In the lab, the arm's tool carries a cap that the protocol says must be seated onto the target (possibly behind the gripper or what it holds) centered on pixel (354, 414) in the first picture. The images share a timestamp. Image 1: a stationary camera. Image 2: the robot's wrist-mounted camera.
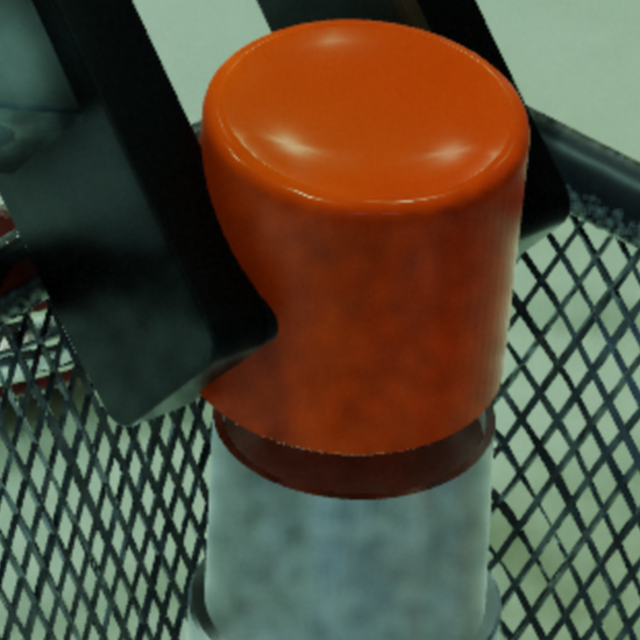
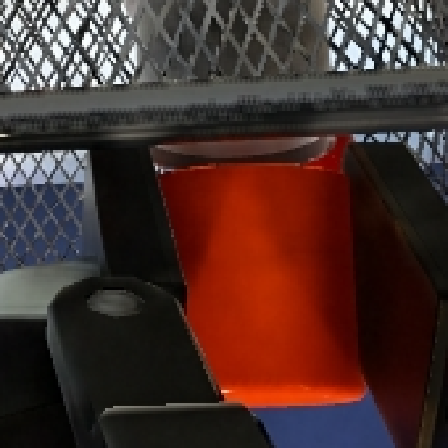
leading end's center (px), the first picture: (340, 354)
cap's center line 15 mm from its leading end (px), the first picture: (356, 210)
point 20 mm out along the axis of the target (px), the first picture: (363, 216)
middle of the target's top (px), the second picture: (236, 148)
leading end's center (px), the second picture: (237, 187)
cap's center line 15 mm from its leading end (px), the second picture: (243, 313)
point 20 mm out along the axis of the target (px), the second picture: (244, 311)
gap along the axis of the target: 5 mm
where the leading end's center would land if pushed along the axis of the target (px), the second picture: (235, 144)
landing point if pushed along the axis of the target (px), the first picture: (338, 407)
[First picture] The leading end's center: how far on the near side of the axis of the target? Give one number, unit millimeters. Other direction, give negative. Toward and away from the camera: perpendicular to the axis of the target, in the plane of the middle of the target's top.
-1
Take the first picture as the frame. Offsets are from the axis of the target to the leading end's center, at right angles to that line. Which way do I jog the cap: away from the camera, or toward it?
toward
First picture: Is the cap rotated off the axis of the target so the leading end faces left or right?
left
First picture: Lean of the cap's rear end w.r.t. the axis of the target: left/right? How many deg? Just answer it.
2.9 degrees right
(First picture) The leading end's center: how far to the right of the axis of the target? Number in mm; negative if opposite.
-1
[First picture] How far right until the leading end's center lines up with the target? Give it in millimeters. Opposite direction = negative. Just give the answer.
1
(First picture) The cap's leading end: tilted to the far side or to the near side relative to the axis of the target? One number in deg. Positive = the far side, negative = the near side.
2.7
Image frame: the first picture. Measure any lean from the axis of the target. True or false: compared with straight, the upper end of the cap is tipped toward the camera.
True
